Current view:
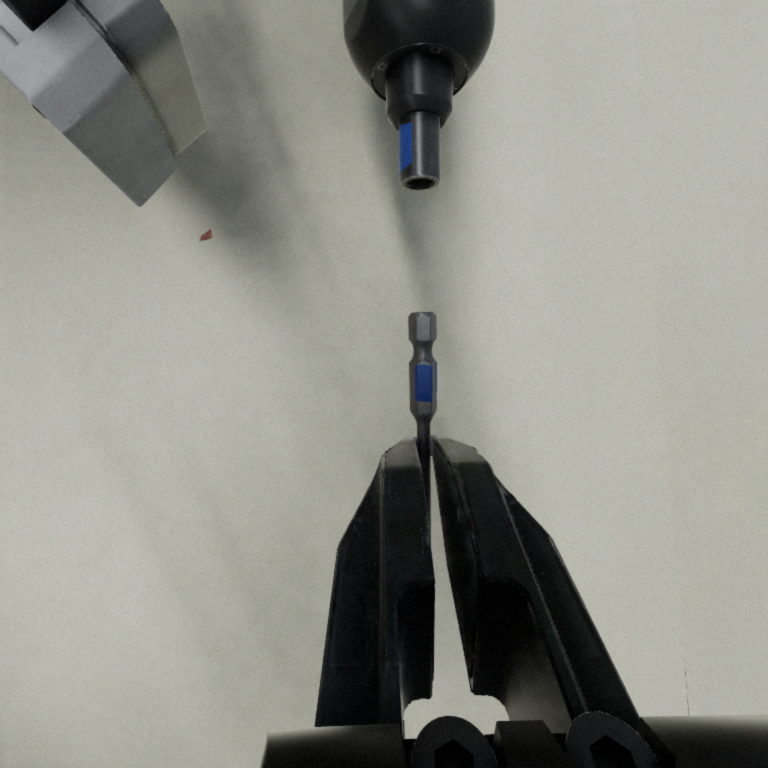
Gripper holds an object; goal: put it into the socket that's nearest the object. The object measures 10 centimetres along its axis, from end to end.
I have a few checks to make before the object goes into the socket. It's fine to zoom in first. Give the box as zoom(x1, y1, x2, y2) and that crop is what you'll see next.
zoom(230, 70, 630, 470)
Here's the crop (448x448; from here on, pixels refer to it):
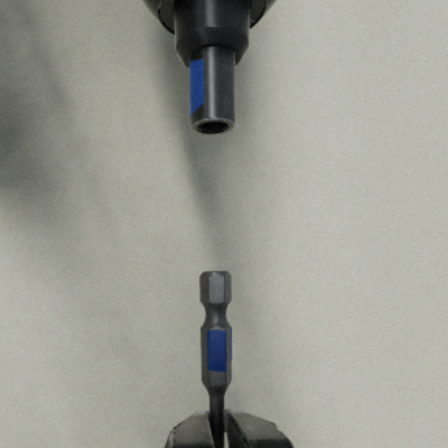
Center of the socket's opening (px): x=212, y=127
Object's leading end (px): x=215, y=270
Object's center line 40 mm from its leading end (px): x=217, y=439
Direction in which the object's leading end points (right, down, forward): [-0.03, -0.98, -0.20]
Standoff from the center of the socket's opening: 32.5 mm
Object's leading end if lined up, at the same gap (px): x=214, y=272

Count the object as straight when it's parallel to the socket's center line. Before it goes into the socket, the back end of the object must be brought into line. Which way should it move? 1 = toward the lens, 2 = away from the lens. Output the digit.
1

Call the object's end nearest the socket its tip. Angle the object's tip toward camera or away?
away

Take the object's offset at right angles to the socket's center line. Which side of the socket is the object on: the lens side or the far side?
the lens side

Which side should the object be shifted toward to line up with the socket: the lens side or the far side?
the far side
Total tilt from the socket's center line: 4 deg
